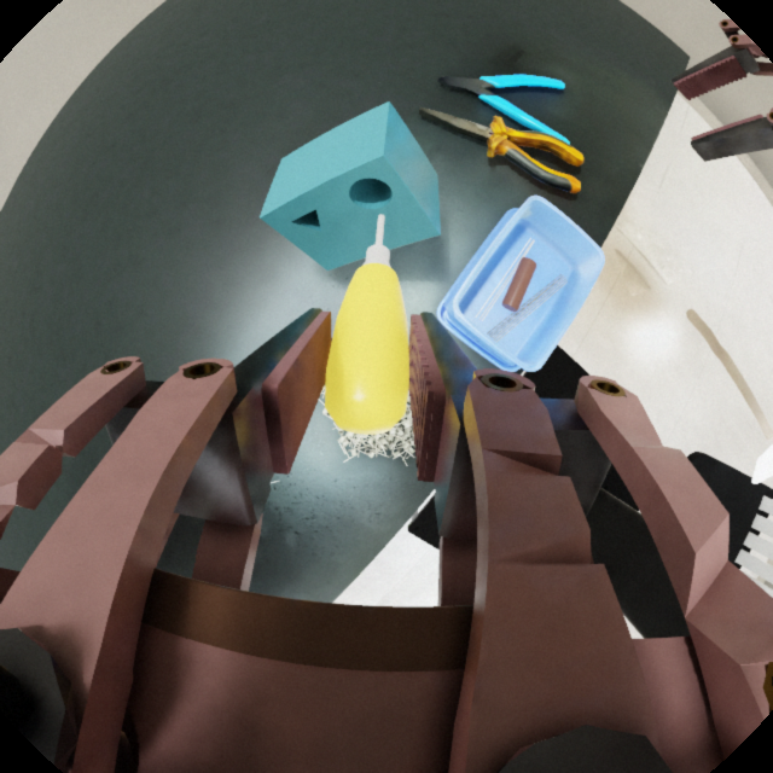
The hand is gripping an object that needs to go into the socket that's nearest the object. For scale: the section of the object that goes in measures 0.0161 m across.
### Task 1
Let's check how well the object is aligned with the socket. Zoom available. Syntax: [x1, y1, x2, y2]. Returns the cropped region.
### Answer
[270, 110, 490, 330]
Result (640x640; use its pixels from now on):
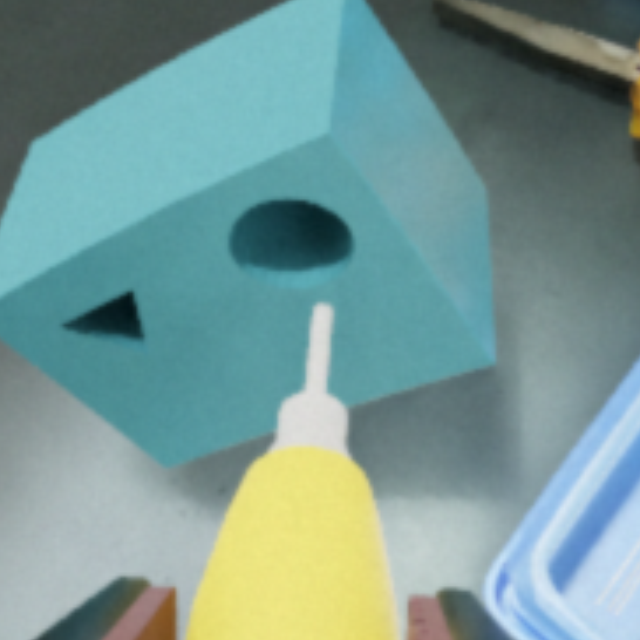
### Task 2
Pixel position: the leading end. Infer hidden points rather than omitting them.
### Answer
x=322, y=311
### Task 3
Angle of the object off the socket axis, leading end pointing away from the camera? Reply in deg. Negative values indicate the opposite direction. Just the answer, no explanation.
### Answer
9
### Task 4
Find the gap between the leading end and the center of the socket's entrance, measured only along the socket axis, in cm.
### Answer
1.76 cm
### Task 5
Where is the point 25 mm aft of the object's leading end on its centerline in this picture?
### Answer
x=312, y=420
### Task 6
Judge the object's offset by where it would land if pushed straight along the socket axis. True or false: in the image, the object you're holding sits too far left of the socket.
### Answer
False
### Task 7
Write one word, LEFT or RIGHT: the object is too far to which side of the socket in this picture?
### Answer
RIGHT
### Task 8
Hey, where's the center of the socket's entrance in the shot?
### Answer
x=291, y=245
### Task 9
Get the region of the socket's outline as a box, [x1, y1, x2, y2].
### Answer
[228, 199, 353, 288]
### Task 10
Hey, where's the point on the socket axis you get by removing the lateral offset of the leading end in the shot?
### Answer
x=282, y=319
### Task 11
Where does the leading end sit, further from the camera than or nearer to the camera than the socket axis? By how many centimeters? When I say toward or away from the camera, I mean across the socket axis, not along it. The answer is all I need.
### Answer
nearer, 0.27 cm
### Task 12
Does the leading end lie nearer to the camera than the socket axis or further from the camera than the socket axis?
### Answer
nearer
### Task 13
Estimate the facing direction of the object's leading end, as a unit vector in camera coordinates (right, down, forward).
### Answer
[0.04, -0.91, 0.42]
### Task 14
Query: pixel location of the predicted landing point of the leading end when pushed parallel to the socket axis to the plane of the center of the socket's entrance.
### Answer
x=329, y=237
